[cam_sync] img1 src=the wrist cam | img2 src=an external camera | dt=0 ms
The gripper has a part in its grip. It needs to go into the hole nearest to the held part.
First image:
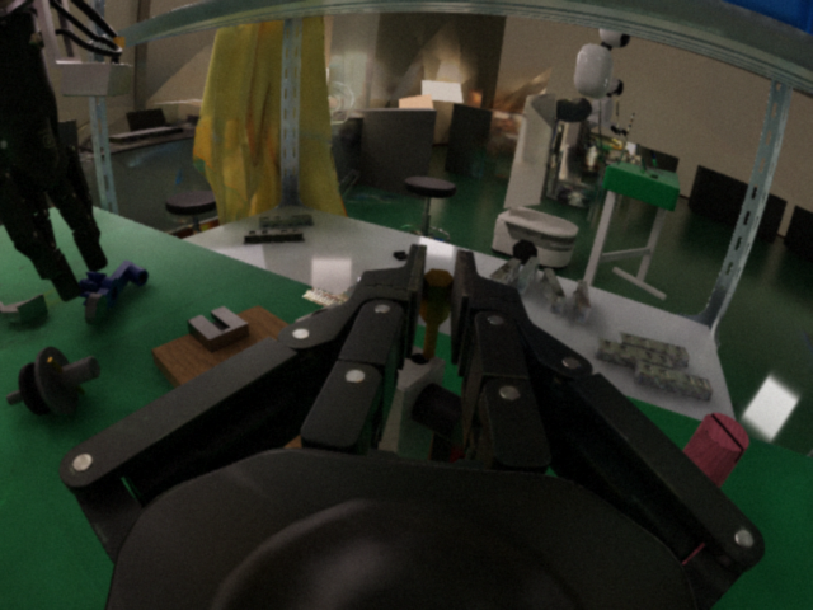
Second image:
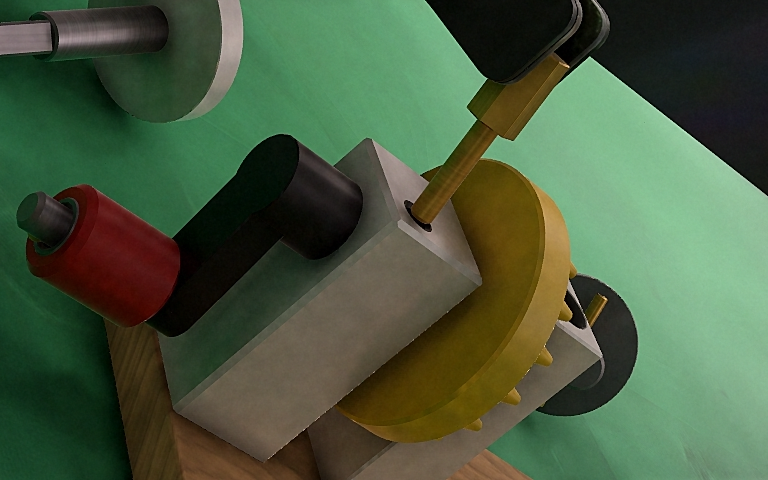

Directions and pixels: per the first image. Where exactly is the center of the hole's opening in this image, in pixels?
(420, 358)

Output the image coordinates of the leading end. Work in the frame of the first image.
(428, 356)

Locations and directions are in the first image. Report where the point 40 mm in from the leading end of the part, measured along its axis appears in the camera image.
(438, 279)

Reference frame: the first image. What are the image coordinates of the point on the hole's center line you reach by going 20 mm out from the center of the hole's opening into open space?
(425, 316)

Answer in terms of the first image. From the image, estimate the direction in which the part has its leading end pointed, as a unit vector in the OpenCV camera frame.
[-0.05, 0.75, 0.66]

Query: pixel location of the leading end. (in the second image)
(418, 218)

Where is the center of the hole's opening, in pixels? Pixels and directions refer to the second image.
(418, 216)

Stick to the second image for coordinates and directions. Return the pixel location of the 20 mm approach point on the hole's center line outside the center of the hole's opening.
(493, 152)

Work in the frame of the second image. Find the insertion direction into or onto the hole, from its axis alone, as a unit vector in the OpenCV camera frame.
[-0.73, 0.61, 0.31]

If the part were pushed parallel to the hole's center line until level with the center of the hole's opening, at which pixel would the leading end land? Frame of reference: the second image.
(415, 221)

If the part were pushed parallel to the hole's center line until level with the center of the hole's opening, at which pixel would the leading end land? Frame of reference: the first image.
(428, 357)

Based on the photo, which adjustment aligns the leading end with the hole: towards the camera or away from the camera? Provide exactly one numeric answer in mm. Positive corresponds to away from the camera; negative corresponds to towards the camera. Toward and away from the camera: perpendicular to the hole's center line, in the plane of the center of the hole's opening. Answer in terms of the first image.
-1.6

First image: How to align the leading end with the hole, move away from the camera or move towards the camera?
Towards

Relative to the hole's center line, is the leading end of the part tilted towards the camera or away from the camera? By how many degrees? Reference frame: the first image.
Away, 14 degrees

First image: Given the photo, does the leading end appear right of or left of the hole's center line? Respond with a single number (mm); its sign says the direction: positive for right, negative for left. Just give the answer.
3.3

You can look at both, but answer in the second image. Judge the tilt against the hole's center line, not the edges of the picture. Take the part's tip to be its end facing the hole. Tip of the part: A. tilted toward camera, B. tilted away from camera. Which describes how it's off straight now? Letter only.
A

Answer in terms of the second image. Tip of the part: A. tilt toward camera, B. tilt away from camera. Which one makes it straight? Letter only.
B
